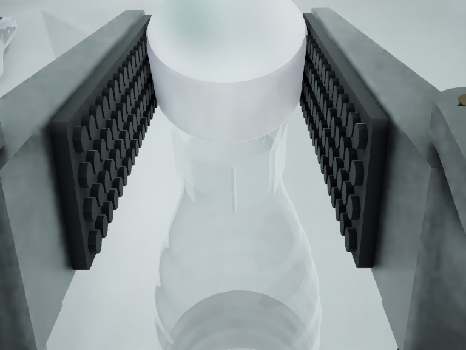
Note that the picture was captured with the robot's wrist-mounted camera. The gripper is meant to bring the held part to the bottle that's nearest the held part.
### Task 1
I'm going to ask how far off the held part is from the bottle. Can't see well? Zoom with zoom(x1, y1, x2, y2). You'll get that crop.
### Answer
zoom(80, 0, 340, 260)
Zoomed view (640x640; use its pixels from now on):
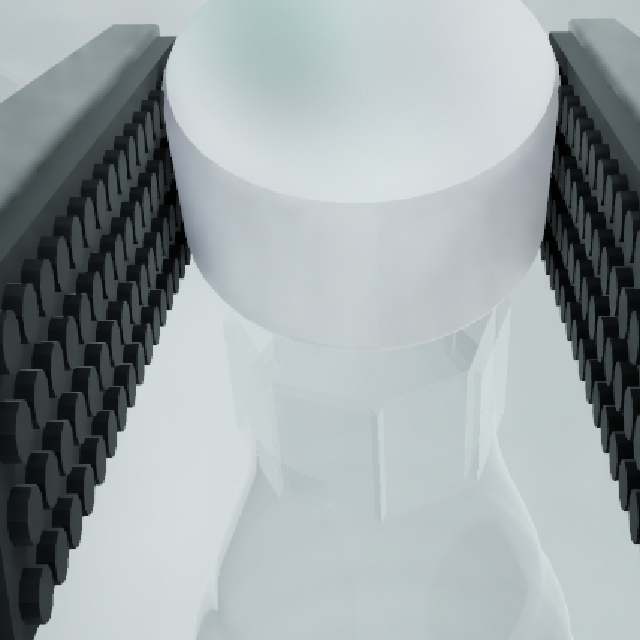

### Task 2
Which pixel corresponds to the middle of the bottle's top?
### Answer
(366, 311)

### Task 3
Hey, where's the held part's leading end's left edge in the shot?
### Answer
(190, 229)

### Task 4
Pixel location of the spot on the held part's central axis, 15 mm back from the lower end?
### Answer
(361, 98)

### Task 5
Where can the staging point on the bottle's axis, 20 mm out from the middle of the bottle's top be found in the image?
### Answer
(360, 138)

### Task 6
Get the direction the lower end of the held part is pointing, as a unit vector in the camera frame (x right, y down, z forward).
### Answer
[0.01, 0.59, 0.81]

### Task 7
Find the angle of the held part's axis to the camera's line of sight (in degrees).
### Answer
45°

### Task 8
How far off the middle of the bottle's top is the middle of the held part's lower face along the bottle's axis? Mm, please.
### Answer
9 mm

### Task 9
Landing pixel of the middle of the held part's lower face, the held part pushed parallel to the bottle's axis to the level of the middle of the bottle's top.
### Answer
(367, 293)

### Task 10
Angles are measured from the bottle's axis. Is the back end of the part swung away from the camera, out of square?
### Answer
No

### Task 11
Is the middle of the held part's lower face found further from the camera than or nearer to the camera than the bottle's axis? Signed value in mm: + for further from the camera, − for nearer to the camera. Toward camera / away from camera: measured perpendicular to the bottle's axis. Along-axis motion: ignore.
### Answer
3

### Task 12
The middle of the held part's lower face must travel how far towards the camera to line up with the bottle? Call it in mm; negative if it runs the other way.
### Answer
3

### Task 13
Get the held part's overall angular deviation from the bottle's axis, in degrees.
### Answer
7°
